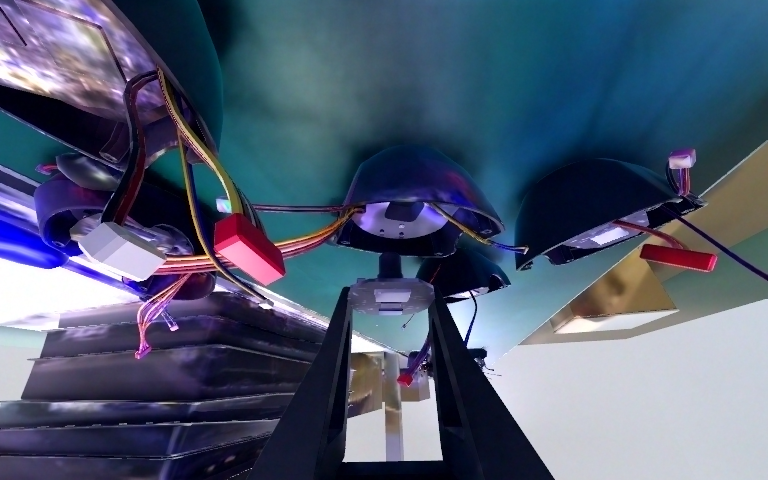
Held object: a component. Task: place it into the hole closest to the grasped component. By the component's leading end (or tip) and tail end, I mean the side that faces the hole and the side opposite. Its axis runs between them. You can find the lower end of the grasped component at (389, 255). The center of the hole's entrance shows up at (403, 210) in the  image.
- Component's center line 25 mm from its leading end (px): (390, 302)
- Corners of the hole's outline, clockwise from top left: (392, 196), (427, 202), (413, 223), (382, 218)
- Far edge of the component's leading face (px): (390, 260)
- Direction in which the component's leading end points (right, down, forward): [-0.01, -0.88, 0.47]
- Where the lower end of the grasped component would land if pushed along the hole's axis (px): (388, 211)

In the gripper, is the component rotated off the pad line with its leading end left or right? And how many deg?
0 degrees
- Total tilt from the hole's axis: 3 degrees
